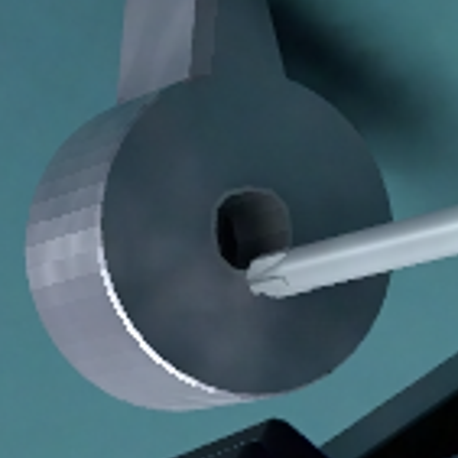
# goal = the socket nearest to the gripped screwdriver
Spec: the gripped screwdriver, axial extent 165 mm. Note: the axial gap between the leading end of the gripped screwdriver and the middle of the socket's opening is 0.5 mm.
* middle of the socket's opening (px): (252, 231)
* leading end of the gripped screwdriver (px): (252, 280)
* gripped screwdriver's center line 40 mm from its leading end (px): (450, 230)
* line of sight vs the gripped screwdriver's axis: 26°
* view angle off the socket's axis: 28°
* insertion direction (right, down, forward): [-0.54, 0.17, 0.82]
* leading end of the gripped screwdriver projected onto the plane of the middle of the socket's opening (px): (250, 281)
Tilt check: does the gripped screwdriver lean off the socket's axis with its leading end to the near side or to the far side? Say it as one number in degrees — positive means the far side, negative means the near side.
1
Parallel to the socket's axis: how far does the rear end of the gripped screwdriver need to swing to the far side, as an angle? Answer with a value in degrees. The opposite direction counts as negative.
1
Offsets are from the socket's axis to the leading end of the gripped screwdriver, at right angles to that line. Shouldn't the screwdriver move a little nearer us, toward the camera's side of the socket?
No
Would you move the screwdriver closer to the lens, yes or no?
No
